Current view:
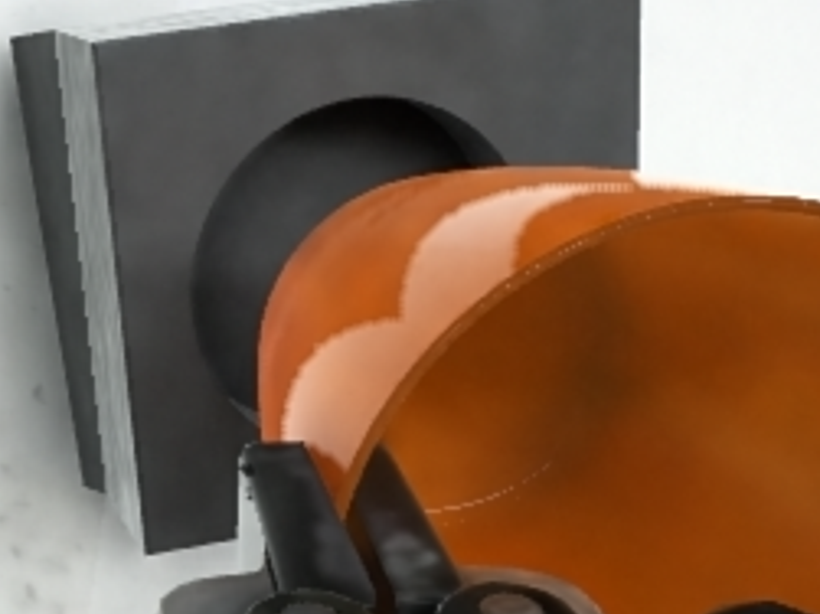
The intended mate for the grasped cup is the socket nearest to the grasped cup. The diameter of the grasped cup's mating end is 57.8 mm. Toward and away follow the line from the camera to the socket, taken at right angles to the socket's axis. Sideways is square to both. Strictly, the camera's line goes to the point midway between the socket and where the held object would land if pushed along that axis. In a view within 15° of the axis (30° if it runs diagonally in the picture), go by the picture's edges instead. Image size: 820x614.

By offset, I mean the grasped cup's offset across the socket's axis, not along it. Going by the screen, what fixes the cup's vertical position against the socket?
Bring it higher
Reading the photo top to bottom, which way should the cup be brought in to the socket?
Toward the top
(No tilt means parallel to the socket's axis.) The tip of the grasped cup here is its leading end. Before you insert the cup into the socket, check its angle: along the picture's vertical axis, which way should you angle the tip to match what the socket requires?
Down
